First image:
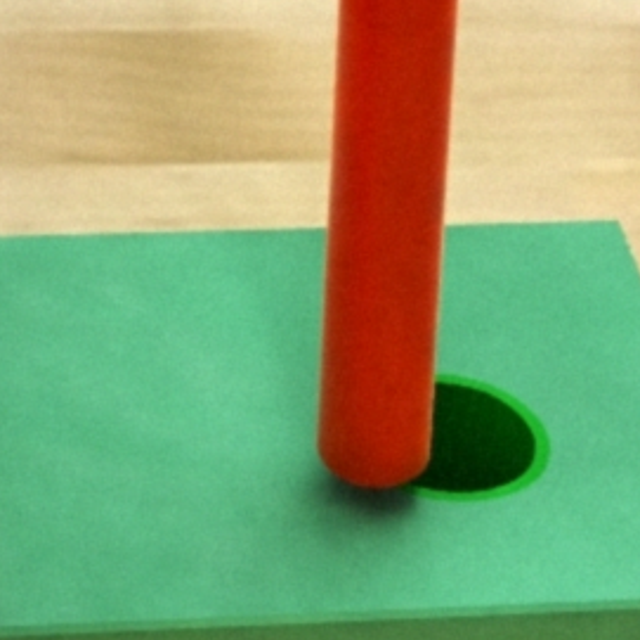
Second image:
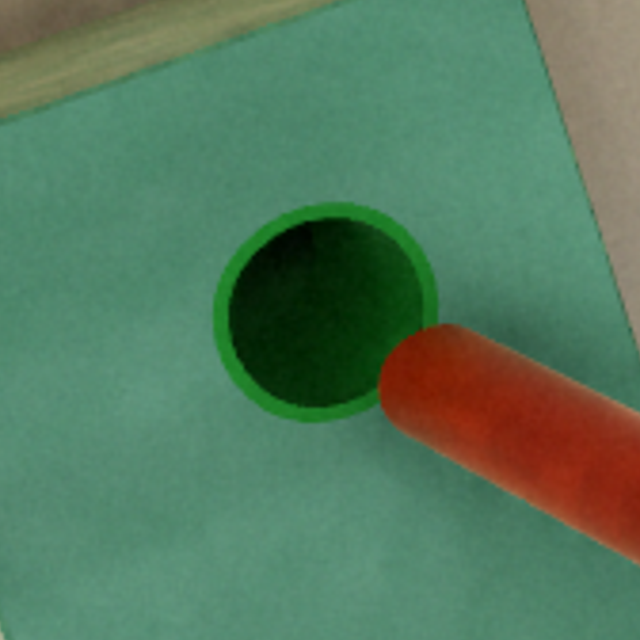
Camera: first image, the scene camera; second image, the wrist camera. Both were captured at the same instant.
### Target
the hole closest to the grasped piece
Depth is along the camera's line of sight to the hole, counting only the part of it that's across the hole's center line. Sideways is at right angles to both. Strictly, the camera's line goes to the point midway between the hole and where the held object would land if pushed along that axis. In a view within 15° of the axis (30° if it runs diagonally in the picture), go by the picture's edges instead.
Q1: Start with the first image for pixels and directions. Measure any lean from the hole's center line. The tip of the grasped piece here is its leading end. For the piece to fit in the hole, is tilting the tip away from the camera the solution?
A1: No
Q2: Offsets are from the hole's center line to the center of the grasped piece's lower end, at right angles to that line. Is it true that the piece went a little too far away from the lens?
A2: No
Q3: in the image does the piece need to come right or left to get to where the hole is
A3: right
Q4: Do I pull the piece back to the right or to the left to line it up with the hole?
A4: right
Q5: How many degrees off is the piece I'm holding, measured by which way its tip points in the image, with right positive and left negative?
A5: 3°
